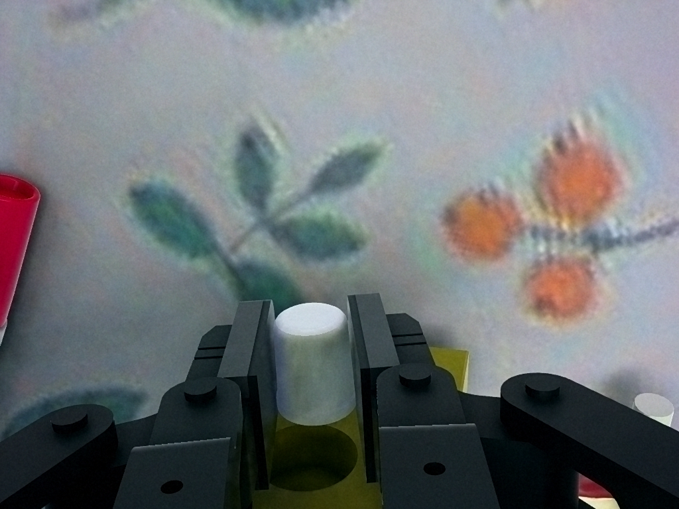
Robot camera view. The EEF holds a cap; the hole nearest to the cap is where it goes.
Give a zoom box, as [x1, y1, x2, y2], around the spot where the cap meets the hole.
[210, 239, 480, 509]
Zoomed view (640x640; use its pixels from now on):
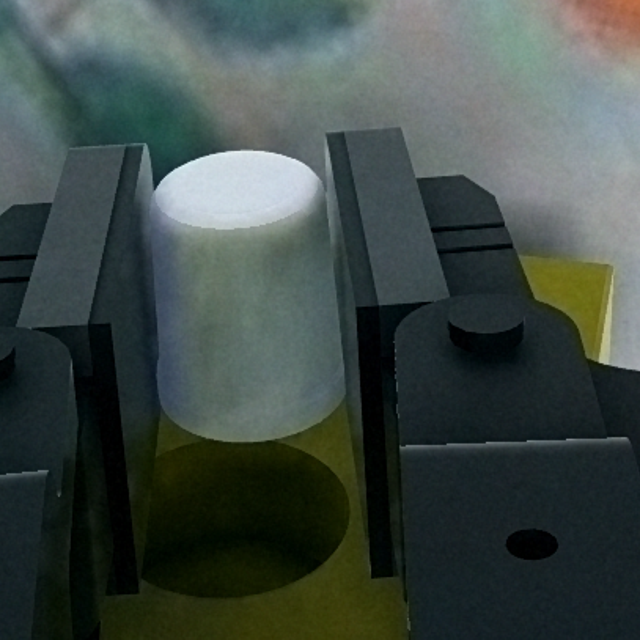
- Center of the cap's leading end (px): (253, 385)
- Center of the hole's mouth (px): (228, 512)
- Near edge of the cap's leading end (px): (257, 443)
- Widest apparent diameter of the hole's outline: 244 px
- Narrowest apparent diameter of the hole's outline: 159 px
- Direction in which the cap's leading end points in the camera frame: [0.06, 0.92, 0.39]

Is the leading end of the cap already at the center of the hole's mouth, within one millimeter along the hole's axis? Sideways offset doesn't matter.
No
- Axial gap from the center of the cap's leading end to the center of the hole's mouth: 10.9 mm
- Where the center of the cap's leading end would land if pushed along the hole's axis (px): (258, 487)

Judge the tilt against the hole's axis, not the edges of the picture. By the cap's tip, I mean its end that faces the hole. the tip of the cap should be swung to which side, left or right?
left

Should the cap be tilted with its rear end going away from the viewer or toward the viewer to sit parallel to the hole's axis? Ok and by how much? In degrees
Toward, 0.9 degrees

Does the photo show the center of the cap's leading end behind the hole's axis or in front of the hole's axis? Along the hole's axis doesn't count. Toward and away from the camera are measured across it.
Behind

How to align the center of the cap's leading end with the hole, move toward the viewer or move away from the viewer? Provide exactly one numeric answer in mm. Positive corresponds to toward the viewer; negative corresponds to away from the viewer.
3.2
